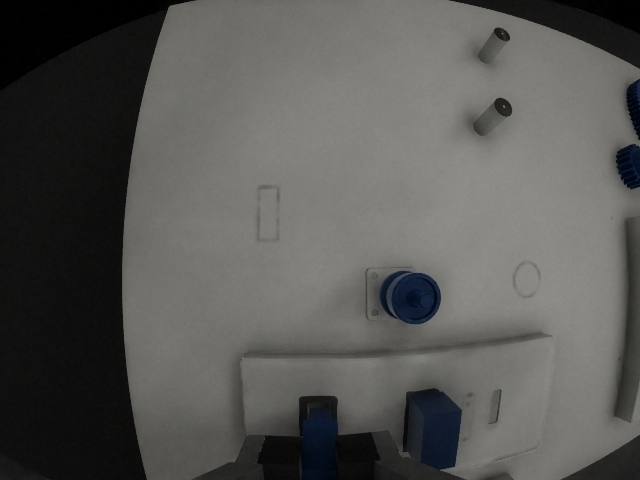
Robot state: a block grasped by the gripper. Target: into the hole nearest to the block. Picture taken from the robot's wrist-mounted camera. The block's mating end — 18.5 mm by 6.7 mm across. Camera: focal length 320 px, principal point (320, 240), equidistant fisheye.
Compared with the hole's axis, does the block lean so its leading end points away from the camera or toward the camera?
Toward
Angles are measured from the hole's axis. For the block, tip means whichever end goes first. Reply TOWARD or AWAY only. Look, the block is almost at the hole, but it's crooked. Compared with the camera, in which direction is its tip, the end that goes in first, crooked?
TOWARD
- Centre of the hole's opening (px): (318, 428)
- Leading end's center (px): (319, 431)
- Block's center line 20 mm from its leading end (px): (319, 469)
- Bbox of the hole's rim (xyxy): [306, 402, 329, 452]
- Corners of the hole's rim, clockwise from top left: (306, 402), (329, 402), (329, 451), (307, 452)
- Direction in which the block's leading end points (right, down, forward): [0.00, 0.02, 1.00]
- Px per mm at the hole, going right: 3.0
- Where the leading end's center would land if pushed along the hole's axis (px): (319, 427)
